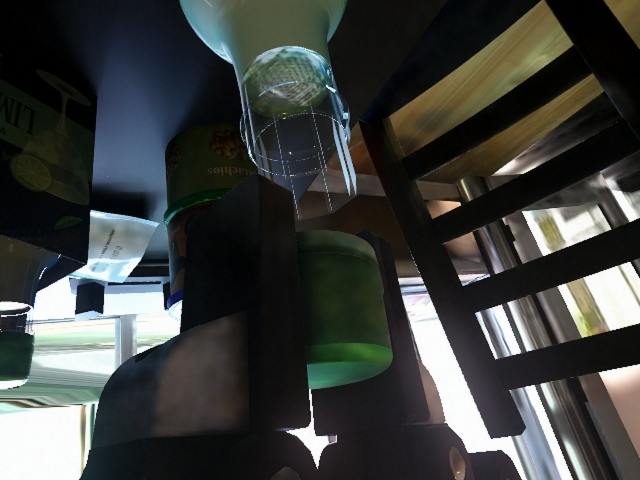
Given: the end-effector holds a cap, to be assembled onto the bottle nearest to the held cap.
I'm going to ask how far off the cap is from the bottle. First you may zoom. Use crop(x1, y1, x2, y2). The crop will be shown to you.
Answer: crop(140, 90, 520, 470)
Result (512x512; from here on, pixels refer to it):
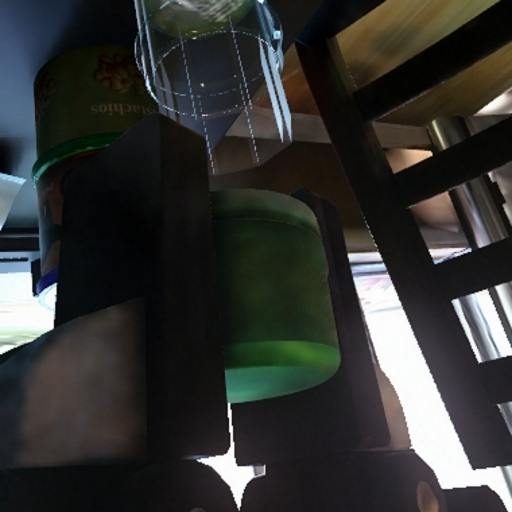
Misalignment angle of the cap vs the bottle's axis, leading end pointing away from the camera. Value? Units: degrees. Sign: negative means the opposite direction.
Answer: 6
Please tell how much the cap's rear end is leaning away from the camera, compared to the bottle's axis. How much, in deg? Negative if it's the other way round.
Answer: -6
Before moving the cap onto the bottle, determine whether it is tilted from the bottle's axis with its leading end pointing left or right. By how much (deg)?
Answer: 4 deg right
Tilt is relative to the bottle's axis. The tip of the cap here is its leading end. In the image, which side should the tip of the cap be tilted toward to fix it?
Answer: Left
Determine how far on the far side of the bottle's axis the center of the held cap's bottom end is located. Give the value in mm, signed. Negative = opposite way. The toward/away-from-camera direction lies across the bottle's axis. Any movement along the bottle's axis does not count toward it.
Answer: -2.3
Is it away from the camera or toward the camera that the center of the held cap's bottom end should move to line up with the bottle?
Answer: Away
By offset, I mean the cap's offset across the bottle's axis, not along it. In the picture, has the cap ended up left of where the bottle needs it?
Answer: Yes
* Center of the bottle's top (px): [230, 144]
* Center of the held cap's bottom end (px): [226, 235]
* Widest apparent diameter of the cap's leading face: 184 px
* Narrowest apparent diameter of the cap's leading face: 82 px
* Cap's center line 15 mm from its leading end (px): [238, 341]
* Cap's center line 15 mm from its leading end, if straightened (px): [247, 342]
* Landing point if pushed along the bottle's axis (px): [207, 141]
